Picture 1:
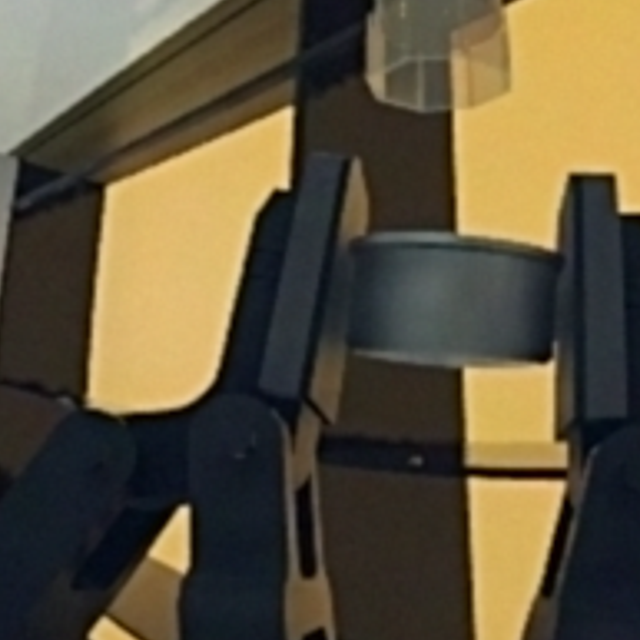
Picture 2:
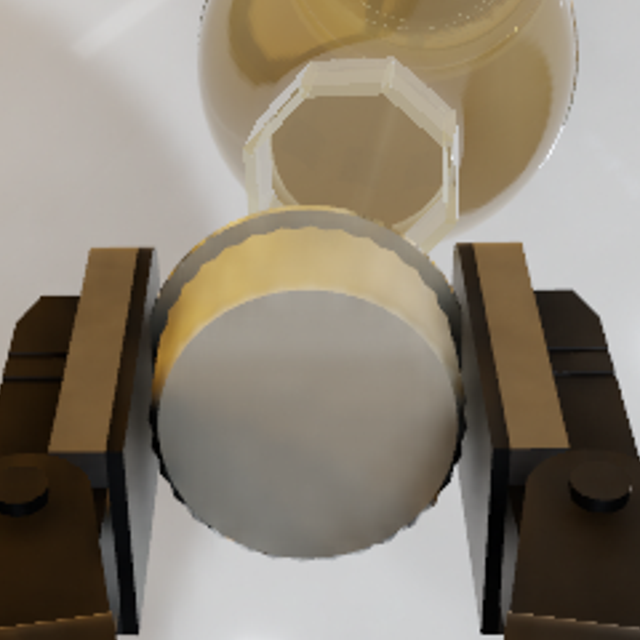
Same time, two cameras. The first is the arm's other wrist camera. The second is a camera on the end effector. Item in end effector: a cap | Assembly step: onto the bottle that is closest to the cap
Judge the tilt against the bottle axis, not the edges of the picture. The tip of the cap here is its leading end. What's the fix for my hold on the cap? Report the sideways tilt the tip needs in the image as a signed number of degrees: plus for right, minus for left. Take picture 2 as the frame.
7°
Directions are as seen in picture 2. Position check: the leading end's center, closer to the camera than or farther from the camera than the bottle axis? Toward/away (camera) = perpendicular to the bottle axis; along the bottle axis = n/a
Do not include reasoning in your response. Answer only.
farther
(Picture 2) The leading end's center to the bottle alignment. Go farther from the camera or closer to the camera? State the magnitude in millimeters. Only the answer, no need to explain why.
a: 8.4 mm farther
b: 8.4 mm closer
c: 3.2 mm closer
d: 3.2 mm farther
b
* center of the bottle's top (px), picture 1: (441, 85)
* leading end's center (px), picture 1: (457, 257)
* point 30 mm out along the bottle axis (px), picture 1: (446, 254)
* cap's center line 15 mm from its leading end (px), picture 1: (448, 354)
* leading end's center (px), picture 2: (306, 357)
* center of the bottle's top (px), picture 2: (349, 186)
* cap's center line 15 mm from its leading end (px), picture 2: (307, 423)
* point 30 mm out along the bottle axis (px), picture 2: (324, 276)
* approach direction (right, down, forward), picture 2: [0.15, -0.37, 0.92]
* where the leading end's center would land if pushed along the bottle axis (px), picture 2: (335, 251)
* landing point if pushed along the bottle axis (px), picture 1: (449, 65)
